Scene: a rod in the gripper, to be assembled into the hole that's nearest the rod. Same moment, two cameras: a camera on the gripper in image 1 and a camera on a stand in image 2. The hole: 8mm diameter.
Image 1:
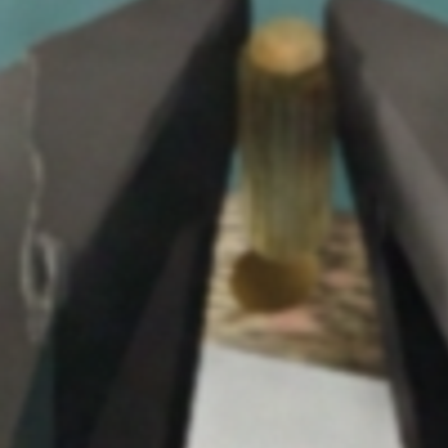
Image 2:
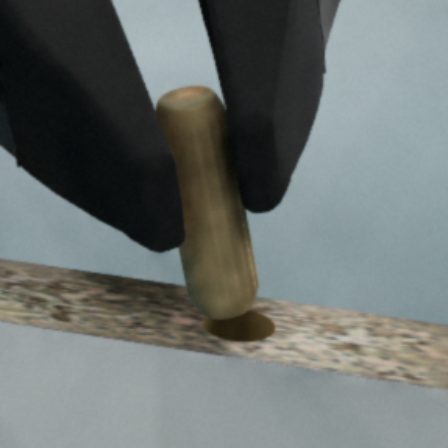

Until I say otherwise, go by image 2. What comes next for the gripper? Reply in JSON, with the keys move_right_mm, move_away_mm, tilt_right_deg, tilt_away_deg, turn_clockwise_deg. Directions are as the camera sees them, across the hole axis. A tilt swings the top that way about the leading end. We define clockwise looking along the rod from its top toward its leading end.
{"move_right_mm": 1.4, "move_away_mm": 2.1, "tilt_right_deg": 15, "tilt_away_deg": 3, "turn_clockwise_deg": 0}

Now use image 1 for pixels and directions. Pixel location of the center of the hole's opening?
(273, 276)

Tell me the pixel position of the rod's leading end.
(285, 235)

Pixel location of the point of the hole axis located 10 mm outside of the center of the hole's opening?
(243, 206)

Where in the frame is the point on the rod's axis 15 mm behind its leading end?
(286, 123)

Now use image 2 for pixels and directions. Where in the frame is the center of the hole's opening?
(238, 325)

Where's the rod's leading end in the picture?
(227, 306)

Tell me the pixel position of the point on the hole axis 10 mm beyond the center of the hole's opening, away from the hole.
(246, 242)

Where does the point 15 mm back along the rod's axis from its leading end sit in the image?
(202, 181)

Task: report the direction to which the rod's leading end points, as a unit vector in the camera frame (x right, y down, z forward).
[0.18, 0.91, 0.37]

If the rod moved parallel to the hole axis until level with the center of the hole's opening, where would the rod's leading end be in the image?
(224, 332)

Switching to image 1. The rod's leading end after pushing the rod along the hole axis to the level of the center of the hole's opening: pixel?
(294, 257)

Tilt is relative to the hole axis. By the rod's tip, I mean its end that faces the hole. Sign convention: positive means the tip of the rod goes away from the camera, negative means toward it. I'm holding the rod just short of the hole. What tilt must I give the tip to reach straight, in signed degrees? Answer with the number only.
-6
